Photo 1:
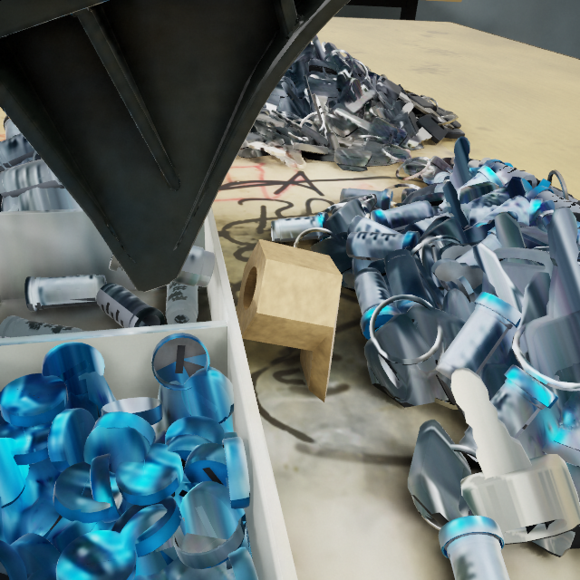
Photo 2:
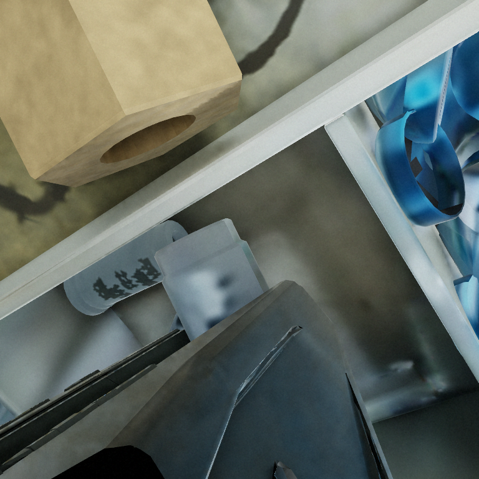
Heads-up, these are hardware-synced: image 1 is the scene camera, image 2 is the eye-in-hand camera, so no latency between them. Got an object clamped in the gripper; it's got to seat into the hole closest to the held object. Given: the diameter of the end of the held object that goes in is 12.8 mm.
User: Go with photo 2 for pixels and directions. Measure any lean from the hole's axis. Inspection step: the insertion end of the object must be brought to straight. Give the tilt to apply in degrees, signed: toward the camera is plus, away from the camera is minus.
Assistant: 3°
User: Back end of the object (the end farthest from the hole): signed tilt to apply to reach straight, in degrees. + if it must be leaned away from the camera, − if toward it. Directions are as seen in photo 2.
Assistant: 3°
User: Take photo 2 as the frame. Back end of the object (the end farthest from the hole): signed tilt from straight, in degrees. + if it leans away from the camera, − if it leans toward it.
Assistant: -3°
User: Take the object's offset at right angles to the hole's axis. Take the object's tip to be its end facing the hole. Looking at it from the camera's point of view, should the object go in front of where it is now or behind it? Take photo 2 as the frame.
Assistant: behind
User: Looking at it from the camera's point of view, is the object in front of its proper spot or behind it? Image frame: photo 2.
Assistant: front
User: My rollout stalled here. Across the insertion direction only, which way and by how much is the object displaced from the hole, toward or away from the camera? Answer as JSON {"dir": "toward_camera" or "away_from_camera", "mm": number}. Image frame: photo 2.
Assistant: {"dir": "toward_camera", "mm": 5}
